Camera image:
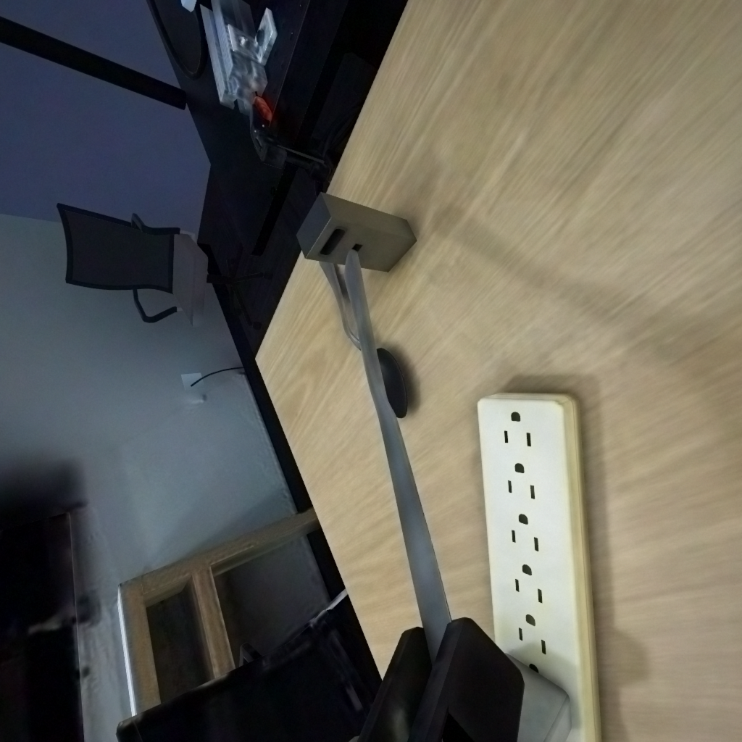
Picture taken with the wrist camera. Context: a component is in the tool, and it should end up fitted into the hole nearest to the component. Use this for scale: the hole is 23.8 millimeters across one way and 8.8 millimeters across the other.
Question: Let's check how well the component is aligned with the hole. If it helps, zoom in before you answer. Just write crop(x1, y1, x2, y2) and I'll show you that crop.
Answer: crop(260, 200, 450, 390)
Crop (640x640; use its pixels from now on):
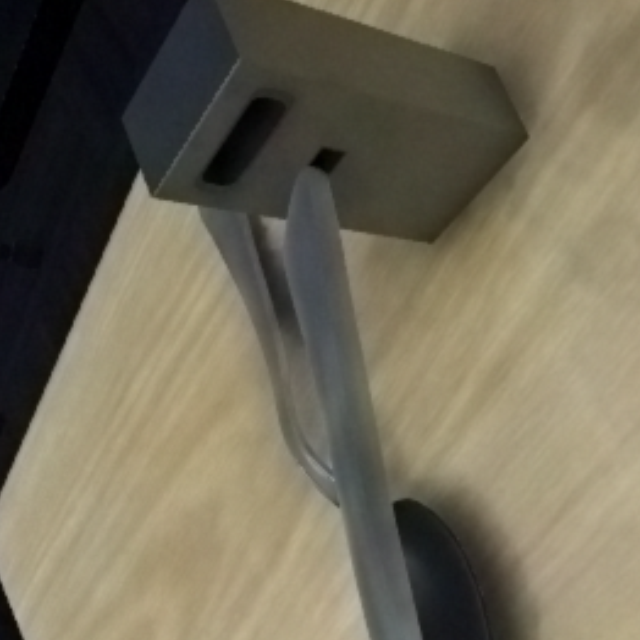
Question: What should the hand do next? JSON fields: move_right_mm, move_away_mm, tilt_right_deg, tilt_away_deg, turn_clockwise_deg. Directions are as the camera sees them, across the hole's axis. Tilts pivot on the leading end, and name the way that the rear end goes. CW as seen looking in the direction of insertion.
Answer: {"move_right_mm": -6.3, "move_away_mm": 1.5, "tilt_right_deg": 7, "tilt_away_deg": 22, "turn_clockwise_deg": 16}
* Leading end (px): [299, 193]
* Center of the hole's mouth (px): [243, 143]
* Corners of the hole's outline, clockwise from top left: [255, 94], [292, 103], [233, 187], [197, 181]
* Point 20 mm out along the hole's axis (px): [277, 223]
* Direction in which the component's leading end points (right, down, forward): [-0.16, -0.77, 0.62]
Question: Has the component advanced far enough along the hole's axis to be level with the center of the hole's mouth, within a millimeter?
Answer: No
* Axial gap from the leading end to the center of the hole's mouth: 17 mm
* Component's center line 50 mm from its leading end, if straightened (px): [392, 412]
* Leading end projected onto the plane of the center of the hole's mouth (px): [270, 125]
